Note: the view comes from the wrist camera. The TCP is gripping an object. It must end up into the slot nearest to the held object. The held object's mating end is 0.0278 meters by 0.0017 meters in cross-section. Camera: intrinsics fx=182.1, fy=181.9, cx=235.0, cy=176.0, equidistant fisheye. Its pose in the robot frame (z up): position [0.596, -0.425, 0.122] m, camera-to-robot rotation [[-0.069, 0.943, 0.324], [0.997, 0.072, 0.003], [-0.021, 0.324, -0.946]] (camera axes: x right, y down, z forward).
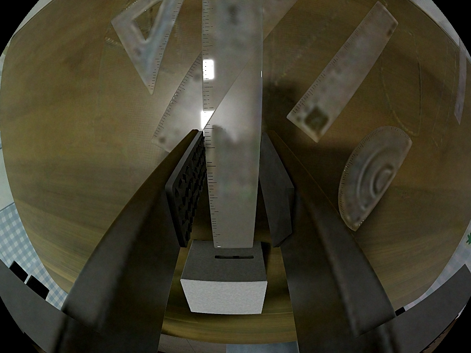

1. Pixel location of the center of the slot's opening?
(234, 257)
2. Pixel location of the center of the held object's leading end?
(233, 248)
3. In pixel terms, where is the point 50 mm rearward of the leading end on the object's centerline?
(232, 189)
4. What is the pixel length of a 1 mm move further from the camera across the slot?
0.9
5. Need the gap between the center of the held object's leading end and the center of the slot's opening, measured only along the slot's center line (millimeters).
9.8 mm
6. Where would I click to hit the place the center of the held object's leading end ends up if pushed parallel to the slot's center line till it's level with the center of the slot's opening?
(233, 257)
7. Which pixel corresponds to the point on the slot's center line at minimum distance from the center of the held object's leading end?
(234, 247)
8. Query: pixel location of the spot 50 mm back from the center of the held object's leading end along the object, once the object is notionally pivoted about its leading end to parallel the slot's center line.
(232, 184)
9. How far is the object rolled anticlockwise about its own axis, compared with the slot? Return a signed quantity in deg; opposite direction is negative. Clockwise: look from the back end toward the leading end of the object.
-0.2
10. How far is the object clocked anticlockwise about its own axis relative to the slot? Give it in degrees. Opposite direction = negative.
-0.2
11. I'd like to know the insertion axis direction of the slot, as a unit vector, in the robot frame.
[1.00, 0.07, 0.00]
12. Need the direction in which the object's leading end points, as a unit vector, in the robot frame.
[0.99, 0.06, -0.15]
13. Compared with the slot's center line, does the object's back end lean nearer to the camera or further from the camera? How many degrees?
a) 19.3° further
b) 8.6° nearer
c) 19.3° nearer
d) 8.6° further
b
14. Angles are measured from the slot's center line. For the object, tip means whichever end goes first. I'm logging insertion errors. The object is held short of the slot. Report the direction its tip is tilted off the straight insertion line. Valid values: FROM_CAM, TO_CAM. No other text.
FROM_CAM
